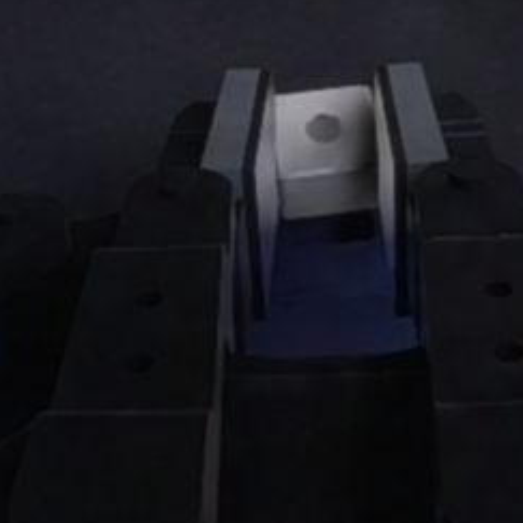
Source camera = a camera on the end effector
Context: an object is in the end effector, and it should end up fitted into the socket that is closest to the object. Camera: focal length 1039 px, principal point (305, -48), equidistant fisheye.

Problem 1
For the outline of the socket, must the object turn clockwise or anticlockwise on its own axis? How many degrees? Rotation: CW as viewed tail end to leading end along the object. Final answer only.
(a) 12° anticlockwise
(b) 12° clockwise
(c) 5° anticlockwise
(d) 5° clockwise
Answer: d

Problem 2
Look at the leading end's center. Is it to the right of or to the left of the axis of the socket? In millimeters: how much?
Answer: 1.5 mm right

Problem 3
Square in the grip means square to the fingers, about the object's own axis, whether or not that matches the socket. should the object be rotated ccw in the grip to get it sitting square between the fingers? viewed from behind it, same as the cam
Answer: no

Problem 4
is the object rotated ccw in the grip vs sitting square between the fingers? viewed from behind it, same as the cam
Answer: yes

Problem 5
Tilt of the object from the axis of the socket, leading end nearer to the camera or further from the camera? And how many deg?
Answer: 8° nearer

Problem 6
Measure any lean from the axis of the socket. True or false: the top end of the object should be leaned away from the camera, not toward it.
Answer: False

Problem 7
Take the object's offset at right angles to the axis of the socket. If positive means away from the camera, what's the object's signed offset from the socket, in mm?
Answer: +2.7 mm

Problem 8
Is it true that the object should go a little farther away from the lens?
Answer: No
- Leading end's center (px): (327, 173)
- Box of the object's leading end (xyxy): [271, 128, 386, 222]
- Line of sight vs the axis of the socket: 27°
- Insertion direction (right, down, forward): [0.05, 0.65, 0.76]
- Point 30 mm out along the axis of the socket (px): (311, 98)
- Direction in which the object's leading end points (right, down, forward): [0.06, 0.75, 0.66]
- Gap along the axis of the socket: 2.4 mm
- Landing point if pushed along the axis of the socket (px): (327, 180)
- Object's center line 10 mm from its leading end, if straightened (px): (325, 143)
